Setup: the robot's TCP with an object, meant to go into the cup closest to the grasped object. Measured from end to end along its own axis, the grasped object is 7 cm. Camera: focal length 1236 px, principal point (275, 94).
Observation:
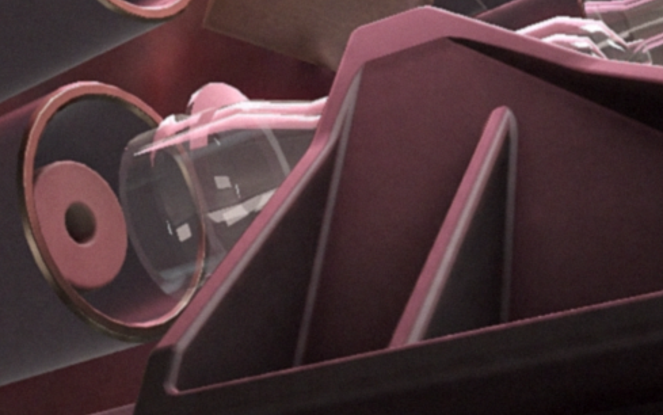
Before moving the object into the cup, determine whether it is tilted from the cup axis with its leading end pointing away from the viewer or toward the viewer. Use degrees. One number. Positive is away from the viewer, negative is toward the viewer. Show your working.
Leading end at (169, 216)
50 mm back along its center line: (494, 104)
If it were straight, that would be at (470, 106)
The difference has a component of 29.5 px away from the viewer
At about 3.27 px/mm, that's 29.5 / 3.27 = 9.0 mm
Its rear end leans asin(9.0 / 50) = 10° that way, so its leading end points toward the viewer
Answer: -10
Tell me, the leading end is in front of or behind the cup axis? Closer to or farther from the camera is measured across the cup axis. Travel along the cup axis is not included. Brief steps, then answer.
Leading end at (169, 216), cup at (124, 207)
Gap along the axis ≈ 5.5 mm
Pushed straight in, it lands at (142, 227)
Its miss has a component of 9.7 px away from the viewer
Scale that way ≈ 4.52 px/mm
Offset = 9.7 / 4.52 = 2.1 mm
Answer: Behind
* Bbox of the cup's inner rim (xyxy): [36, 96, 202, 323]
